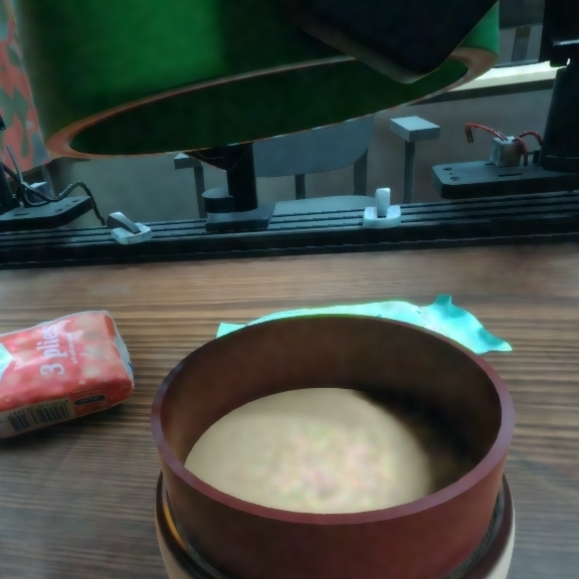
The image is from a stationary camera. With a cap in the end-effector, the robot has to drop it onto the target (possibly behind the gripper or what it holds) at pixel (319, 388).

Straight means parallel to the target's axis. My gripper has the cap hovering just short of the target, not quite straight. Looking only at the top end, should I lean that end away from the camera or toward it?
Toward the camera.
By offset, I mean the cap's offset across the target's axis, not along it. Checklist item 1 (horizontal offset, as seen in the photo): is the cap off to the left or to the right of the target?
Left
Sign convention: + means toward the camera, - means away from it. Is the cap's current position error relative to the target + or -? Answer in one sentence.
The error is -.
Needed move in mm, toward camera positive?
19 mm
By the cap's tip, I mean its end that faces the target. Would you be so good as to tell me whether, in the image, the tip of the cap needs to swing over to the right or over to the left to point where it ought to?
It needs to swing 3° over to the left.
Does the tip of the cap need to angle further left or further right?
Further left
